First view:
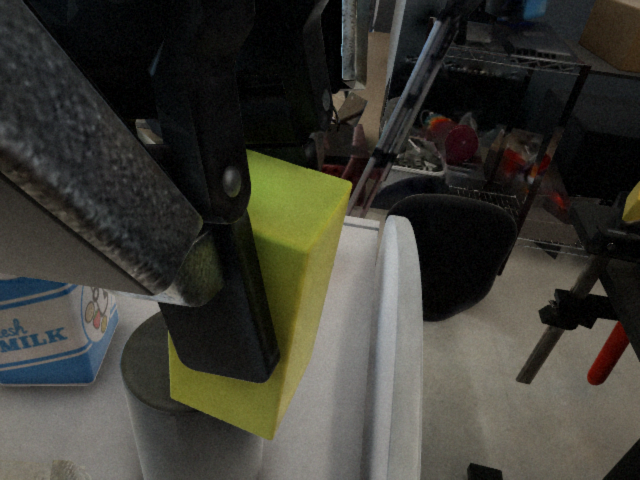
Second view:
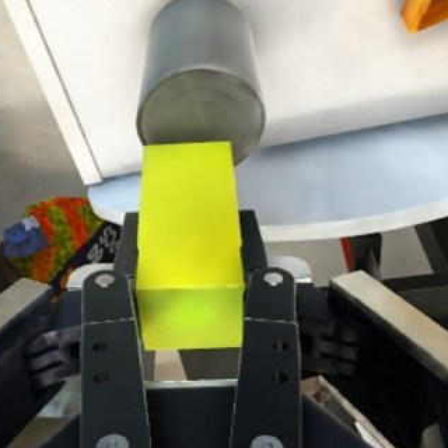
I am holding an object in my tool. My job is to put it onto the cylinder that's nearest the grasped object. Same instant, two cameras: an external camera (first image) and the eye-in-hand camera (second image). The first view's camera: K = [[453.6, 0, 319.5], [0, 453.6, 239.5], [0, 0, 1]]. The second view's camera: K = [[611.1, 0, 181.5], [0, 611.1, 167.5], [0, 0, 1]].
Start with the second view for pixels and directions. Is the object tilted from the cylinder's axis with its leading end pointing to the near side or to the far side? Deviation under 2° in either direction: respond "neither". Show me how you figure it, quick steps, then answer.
Leading end at (189, 174)
50 mm back along its center line: (191, 288)
If it were straight, that would be at (188, 281)
The difference has a component of 7.0 px to the far side
At about 2.34 px/mm, that's 7.0 / 2.34 = 3.0 mm
Its back end leans asin(3.0 / 50) = 3° that way, so its leading end points to the near side
So: Near side
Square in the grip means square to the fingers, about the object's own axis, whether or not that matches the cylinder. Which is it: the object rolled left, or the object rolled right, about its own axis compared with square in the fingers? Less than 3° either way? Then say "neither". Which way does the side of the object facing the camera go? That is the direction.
neither
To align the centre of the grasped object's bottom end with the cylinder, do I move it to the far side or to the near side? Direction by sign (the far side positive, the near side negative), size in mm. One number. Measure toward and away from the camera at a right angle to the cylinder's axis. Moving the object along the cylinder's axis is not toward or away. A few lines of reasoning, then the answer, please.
The second view: leading end at (189, 174), cylinder at (200, 124)
The first view: leading end at (245, 377), cylinder at (195, 349)
Let g be the gap along the axis, d the offset away from the second view's camera, and s the offset to the right in the second view
s ≈ -4.0 mm
In the second view it looks 17.6 mm out along the axis: 0.55 g + 0.83 d + 0.01 s = 17.6
In the first view it looks -9.4 mm out along the axis: 0.66 g - 0.46 d + 0.6 s = -9.4
Solving: g = 2.9 mm, d = 19.3 mm
So: -19.3
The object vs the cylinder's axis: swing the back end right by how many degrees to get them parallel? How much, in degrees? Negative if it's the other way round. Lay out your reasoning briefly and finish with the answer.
Leading end at (189, 174)
50 mm back along its center line: (191, 288)
If it were straight, that would be at (188, 281)
The difference has a component of 3.5 px right
At about 3.46 px/mm, that's 3.5 / 3.46 = 1.0 mm
Its back end leans asin(1.0 / 50) = 1° that way, so its leading end points left
So: -1
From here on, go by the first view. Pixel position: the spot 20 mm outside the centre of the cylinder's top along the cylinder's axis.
(191, 301)
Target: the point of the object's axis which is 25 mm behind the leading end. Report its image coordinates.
(252, 314)
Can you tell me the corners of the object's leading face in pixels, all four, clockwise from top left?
(224, 324), (311, 358), (271, 443), (168, 399)
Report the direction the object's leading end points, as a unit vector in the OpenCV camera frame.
[-0.17, 0.80, 0.58]
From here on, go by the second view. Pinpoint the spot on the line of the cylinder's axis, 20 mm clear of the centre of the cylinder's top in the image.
(201, 159)
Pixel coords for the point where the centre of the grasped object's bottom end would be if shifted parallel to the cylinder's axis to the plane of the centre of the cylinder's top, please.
(189, 169)
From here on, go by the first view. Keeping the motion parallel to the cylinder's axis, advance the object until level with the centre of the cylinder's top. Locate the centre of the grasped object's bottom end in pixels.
(245, 383)
